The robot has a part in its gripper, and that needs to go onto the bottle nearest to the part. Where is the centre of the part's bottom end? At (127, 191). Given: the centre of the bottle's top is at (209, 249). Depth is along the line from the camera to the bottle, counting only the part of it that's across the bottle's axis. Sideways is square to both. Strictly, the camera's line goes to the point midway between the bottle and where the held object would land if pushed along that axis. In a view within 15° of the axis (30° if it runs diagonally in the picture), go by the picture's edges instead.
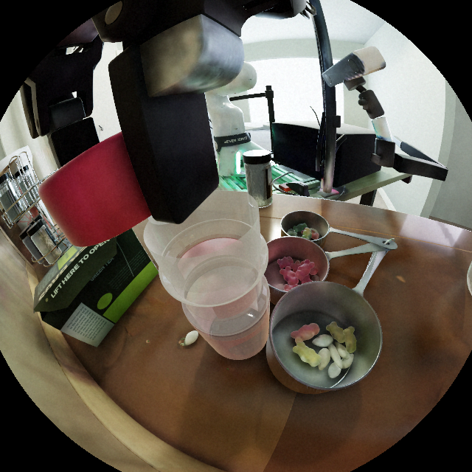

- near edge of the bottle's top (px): (236, 288)
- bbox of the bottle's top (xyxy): [157, 217, 265, 297]
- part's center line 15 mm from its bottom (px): (109, 153)
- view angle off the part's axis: 73 degrees
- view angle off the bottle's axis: 48 degrees
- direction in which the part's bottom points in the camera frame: [0.16, 0.71, 0.69]
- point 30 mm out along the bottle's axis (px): (190, 186)

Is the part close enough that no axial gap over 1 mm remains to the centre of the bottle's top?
no
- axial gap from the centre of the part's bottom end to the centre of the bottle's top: 3.5 cm
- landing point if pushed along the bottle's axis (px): (162, 261)

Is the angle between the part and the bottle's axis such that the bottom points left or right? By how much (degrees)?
3 degrees right

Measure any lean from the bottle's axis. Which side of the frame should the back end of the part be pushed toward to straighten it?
Right

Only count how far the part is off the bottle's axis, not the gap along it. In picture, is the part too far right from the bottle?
No

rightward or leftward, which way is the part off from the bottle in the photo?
leftward

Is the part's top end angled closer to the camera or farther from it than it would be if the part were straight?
It's angled closer to the camera.

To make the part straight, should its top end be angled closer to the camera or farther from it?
It should be angled farther from the camera.
